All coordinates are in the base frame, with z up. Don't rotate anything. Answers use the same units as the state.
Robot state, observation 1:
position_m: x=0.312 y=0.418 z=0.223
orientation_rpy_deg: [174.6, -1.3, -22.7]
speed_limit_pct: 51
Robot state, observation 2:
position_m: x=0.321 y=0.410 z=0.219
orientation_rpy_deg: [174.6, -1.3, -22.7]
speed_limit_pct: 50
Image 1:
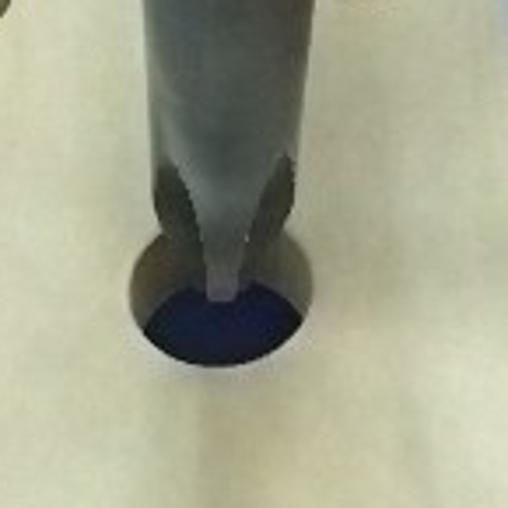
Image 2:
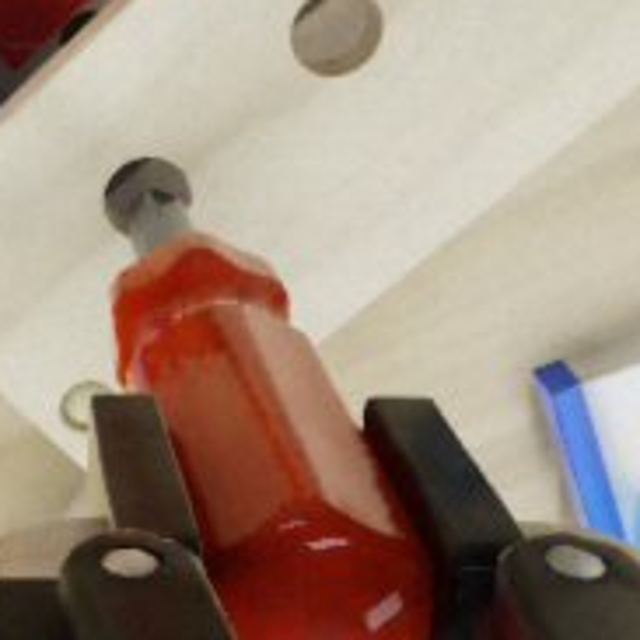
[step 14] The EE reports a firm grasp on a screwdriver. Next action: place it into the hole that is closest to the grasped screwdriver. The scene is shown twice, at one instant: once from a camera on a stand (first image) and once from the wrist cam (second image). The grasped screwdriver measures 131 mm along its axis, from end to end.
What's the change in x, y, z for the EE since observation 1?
x=0.009 y=-0.008 z=-0.004
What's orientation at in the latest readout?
[174.6, -1.3, -22.7]
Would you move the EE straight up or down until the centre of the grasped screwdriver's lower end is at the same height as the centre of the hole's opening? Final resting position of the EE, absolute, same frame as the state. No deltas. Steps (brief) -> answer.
Now at x=0.321 y=0.410 z=0.219
Move by x=0.000 y=0.000 z=-0.001
x: 0.321 + 0.000 = 0.321
y: 0.410 + 0.000 = 0.410
z: 0.219 - 0.001 = 0.218
So: x=0.321 y=0.410 z=0.218
